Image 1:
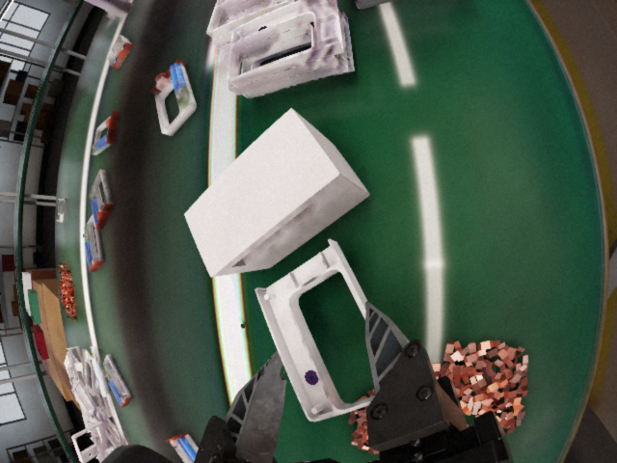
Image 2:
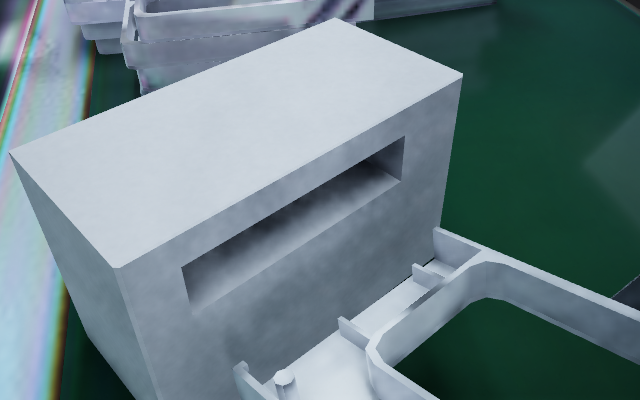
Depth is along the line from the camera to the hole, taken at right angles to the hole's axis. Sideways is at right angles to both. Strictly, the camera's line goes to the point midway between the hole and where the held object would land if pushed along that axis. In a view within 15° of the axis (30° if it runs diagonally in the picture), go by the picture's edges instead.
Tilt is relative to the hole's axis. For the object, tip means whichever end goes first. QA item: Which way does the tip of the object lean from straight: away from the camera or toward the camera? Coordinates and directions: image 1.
The tip leans 11° away from the camera.

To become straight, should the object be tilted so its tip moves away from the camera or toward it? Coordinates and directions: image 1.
It should be tilted so its tip moves toward the camera.

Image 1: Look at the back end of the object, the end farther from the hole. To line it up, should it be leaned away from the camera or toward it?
Away

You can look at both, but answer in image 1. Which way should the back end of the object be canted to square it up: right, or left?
It should be canted right.

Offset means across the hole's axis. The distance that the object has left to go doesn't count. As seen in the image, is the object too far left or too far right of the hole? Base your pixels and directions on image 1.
Too far right

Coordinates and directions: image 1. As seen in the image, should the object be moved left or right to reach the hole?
Left

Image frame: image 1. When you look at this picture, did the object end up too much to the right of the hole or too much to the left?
right

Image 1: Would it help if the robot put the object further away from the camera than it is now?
No

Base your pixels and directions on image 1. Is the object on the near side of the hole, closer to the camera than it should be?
No
